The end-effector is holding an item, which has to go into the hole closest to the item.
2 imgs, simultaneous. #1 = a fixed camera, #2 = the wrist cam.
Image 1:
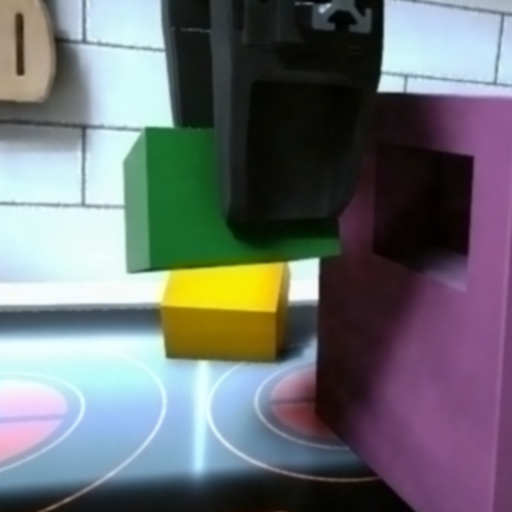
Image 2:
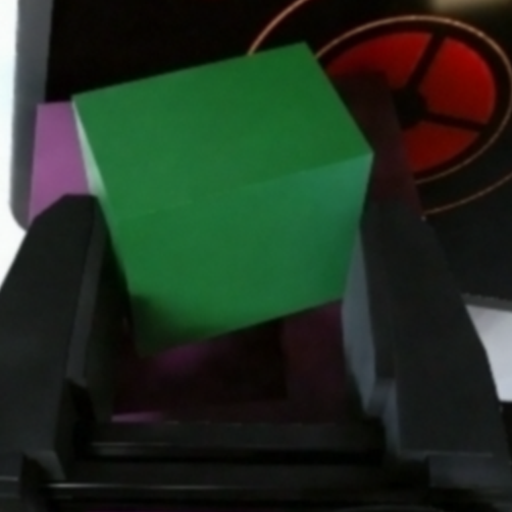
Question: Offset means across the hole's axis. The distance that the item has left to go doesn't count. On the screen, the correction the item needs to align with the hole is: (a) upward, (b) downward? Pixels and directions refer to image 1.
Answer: (b) downward
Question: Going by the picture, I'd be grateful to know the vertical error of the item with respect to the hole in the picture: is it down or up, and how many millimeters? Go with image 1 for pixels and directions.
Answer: Up, 3 mm
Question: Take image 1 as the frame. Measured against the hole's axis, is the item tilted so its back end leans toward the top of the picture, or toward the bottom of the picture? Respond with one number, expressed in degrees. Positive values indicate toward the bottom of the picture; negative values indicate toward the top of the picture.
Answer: -1
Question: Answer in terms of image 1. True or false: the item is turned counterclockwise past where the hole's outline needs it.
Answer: True
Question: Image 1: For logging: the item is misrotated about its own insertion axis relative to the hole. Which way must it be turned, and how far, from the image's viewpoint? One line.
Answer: clockwise 15 degrees
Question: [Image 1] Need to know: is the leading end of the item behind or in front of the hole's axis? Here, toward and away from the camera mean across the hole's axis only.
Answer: Behind
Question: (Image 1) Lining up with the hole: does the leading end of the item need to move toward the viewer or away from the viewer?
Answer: Toward
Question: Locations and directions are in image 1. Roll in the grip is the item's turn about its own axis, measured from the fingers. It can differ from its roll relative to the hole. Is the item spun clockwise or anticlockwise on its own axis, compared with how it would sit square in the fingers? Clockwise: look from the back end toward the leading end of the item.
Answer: Anticlockwise
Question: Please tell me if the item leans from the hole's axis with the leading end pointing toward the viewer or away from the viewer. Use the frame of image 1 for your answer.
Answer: Toward
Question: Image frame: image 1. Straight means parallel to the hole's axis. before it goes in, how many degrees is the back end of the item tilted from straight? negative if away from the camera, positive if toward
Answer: -4°
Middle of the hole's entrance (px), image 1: [417, 210]
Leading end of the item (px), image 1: [306, 203]
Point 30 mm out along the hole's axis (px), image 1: [301, 216]
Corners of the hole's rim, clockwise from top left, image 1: [376, 141], [474, 156], [466, 293], [372, 252]
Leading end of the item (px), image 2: [220, 271]
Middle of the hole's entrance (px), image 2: [182, 342]
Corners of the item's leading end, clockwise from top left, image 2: [100, 245], [290, 194], [344, 297], [139, 359]
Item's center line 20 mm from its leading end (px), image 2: [219, 198]
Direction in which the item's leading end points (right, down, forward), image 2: [-0.02, 0.57, 0.82]
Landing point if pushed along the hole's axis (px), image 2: [229, 342]
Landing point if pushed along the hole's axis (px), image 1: [397, 199]
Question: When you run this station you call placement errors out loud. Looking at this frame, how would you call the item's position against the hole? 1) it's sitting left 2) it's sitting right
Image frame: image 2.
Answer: 2
